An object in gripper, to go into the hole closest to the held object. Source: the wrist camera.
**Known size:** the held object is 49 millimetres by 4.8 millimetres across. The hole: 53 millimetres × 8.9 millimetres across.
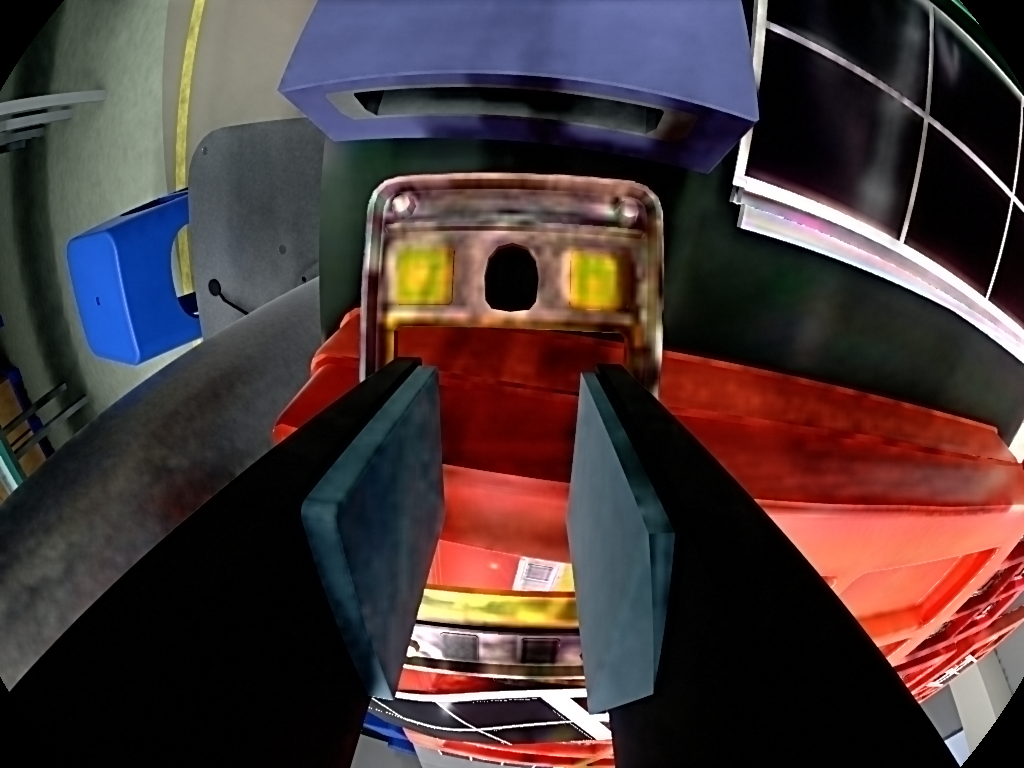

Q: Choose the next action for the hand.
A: Tilt the object's tail end 6 degrees to the left, pivoting on its leading end. Twist it 3 degrees anticlockwise, as seen from its tail end. Move the object 4 mm to the left and 3 mm toward the viewer. Then push it straight in.
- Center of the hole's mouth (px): (502, 102)
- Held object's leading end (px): (514, 177)
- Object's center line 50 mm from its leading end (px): (504, 476)
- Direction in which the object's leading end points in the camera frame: [0.03, -0.99, -0.10]
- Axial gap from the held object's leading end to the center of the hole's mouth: 13 mm
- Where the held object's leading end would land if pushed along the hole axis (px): (525, 113)
